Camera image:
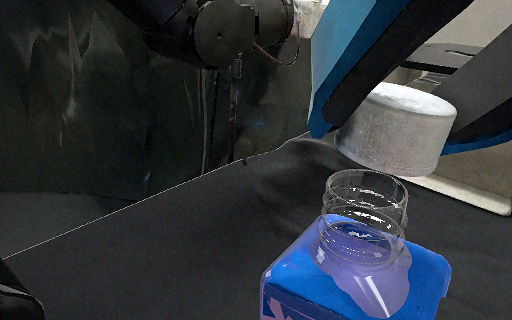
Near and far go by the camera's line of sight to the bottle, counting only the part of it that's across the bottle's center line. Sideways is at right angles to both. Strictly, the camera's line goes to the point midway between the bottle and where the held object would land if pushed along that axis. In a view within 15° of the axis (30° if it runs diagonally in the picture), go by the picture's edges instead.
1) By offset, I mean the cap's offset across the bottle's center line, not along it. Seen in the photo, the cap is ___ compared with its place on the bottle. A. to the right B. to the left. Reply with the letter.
A

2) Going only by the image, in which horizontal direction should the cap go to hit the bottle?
Leftward

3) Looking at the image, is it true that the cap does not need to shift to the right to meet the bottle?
Yes

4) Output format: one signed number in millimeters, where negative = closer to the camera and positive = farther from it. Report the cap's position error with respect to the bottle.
2.0

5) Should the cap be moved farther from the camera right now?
No

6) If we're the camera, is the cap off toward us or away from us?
away from us

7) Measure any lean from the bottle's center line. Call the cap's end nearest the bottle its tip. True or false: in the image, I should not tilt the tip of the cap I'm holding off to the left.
True

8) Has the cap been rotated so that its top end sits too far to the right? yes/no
yes
